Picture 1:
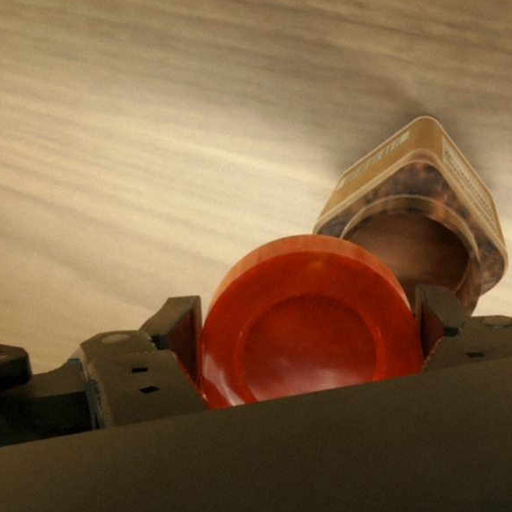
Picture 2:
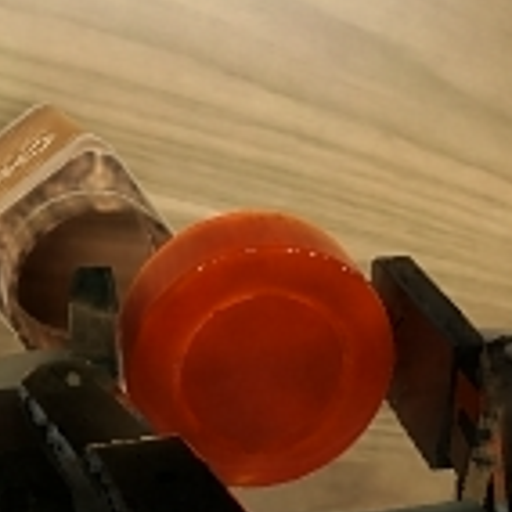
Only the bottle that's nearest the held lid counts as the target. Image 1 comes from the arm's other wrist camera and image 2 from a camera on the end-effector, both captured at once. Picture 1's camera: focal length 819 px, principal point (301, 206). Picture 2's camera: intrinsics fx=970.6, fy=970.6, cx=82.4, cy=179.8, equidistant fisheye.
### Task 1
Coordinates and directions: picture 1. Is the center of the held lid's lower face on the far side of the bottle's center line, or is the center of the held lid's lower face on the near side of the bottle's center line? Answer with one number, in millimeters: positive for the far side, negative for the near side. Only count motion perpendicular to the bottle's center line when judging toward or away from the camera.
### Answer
6.3
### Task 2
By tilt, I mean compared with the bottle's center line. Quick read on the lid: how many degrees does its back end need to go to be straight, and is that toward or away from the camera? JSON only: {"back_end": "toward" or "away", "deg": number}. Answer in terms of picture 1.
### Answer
{"back_end": "away", "deg": 8}
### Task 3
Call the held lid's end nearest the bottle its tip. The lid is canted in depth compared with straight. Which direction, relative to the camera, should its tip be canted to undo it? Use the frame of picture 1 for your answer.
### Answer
Toward the camera
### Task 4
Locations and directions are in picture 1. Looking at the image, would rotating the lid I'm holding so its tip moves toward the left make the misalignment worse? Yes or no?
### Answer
Yes
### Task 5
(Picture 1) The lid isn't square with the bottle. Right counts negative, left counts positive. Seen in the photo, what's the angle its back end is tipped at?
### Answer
-8°
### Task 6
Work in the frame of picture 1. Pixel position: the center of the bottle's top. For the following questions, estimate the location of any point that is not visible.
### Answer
(404, 280)
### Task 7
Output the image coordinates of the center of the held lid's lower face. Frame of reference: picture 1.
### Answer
(309, 336)
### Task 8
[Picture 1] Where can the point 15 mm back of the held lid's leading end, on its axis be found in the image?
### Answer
(310, 360)
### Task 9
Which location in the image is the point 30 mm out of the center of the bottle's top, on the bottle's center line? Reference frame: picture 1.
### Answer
(398, 327)
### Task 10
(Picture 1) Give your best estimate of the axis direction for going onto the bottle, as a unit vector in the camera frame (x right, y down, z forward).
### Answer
[0.16, -0.24, 0.96]
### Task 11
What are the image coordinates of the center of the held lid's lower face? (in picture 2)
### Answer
(246, 333)
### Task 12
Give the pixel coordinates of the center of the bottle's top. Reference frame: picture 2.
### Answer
(100, 294)
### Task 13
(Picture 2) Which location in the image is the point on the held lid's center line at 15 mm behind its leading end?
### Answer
(262, 372)
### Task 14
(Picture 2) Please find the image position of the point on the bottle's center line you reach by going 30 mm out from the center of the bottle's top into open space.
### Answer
(136, 345)
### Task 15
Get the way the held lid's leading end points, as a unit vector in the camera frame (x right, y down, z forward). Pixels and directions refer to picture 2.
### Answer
[-0.02, -0.27, 0.96]
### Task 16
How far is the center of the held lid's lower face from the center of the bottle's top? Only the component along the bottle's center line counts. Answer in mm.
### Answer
32.8 mm
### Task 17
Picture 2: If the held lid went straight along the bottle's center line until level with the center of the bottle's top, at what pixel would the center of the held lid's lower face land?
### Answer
(191, 281)
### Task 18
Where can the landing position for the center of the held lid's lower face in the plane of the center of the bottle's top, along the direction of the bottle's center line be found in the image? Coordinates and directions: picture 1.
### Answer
(329, 284)
